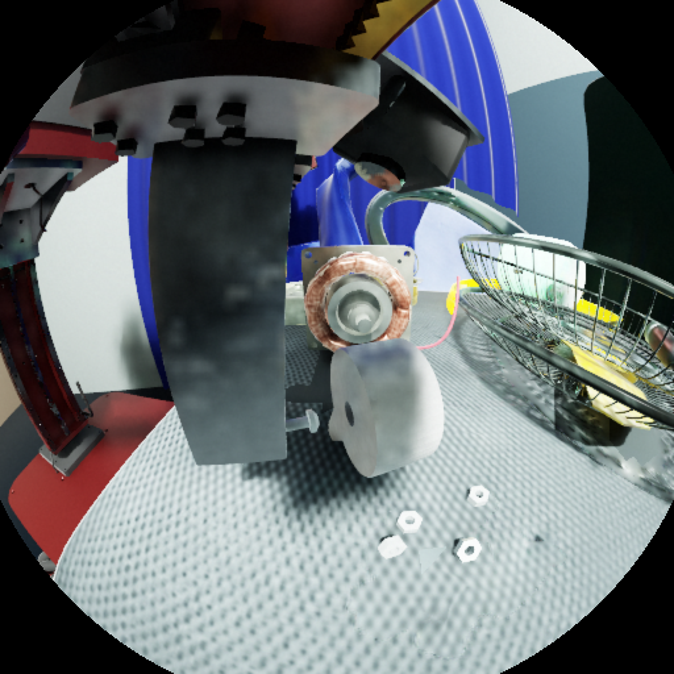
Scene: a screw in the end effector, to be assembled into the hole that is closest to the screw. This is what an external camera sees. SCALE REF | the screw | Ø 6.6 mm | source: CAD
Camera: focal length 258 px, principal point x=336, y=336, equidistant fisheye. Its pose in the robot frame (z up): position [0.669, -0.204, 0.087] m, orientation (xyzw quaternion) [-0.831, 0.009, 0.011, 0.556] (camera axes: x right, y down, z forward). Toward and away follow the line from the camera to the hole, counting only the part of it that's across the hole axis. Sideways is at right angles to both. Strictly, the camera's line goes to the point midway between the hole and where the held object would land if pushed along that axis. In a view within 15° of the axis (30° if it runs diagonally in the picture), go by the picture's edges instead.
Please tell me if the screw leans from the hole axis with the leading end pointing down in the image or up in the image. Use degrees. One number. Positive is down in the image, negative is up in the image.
-0.4

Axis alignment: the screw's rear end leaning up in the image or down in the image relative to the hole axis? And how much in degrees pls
0.4 degrees down

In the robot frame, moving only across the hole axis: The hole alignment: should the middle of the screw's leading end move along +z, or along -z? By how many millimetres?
2.3 mm -z

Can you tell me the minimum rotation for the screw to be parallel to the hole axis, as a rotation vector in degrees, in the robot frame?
[0, 0, 0]

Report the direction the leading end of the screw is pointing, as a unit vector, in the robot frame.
[0.95, 0.31, 0.00]

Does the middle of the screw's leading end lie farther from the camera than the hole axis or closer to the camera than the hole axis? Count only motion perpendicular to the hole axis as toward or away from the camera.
closer

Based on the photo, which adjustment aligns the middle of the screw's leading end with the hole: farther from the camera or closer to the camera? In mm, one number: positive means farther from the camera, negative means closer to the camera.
3.0

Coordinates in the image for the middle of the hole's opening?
x=349, y=414

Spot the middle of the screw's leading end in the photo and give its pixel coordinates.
x=317, y=419

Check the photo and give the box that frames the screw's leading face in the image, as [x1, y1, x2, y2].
[314, 408, 320, 430]

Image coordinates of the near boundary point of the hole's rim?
x=352, y=413

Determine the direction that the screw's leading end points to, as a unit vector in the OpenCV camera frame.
[0.95, -0.15, 0.28]

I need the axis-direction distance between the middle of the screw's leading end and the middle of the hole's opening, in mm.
10.1

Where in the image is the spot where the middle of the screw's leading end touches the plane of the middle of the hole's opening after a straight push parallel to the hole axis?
x=351, y=412
